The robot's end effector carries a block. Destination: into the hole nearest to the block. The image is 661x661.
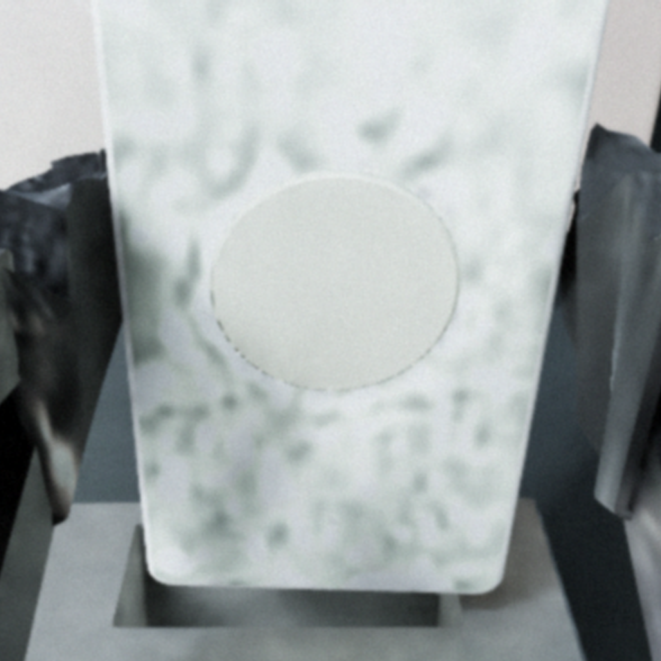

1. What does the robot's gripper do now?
Tilt the block's rear end 11° away from the camera, pivoting on its leading end. Shift the block 4.2 mm left and 0.6 mm towards the camera. Then push it straight in.
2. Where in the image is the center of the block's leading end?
[323, 524]
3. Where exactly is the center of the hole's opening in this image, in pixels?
[286, 571]
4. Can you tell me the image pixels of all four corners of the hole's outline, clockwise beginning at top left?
[135, 523], [445, 520], [464, 627], [111, 627]
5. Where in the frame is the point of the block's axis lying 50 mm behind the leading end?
[334, 70]
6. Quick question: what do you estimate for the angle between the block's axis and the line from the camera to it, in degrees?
47°
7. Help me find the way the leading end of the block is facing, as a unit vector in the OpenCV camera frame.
[0.07, 0.70, 0.71]
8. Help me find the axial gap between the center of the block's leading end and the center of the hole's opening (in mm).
5.7 mm
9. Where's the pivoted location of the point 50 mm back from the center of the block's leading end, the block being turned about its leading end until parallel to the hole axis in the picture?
[323, 36]
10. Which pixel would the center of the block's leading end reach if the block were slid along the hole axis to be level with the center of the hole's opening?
[323, 567]
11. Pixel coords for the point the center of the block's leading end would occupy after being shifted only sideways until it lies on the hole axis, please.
[285, 528]
